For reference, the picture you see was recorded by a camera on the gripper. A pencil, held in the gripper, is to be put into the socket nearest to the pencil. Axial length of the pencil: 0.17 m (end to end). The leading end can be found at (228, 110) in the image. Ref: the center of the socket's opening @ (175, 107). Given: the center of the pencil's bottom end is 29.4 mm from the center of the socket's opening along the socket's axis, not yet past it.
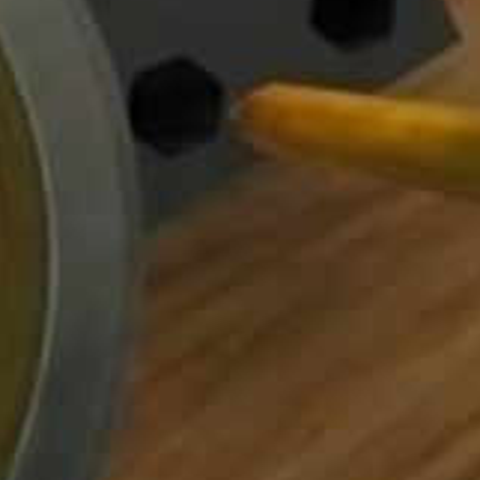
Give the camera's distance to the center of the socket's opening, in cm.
27.4 cm

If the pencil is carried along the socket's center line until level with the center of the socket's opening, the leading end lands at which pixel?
(149, 116)

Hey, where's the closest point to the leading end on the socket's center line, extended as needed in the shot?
(256, 100)

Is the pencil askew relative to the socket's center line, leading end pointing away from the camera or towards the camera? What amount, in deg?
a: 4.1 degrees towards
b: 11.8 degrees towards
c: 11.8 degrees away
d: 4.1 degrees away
d

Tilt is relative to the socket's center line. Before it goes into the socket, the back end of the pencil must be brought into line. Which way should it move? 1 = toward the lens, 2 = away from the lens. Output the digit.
2

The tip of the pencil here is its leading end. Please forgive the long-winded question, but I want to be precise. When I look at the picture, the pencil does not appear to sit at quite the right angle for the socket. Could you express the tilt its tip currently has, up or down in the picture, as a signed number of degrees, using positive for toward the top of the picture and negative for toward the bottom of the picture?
+3.7°

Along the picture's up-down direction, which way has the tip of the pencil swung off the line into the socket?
Upward

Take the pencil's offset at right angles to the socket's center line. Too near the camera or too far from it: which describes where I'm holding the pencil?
Too near the camera.

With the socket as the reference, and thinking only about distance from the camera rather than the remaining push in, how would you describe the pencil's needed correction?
Further from the camera
